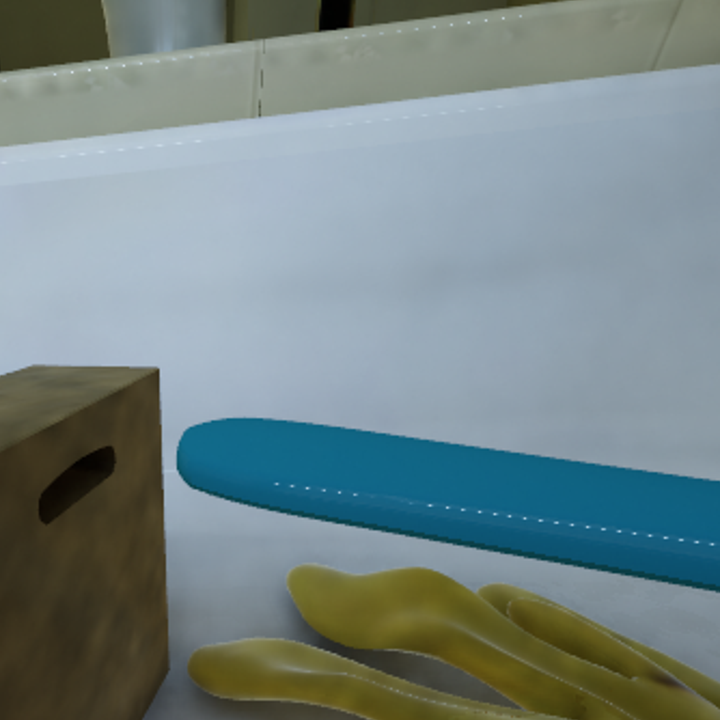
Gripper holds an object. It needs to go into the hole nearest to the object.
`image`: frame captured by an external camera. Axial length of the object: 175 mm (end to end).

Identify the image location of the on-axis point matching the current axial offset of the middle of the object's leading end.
x=179, y=492
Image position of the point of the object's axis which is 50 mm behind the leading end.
x=677, y=515
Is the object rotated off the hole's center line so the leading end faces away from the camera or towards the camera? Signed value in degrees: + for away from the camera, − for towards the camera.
8
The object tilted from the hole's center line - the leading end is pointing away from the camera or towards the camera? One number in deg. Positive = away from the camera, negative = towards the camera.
8
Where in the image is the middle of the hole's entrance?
x=81, y=478
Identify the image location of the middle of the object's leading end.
x=187, y=441
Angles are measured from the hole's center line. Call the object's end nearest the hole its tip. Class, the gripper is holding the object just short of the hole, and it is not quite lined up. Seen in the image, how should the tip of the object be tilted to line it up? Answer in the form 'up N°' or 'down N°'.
down 3°
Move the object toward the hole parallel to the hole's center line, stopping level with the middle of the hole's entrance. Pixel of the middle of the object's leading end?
x=88, y=432
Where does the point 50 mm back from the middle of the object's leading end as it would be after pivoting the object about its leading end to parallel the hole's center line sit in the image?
x=654, y=485
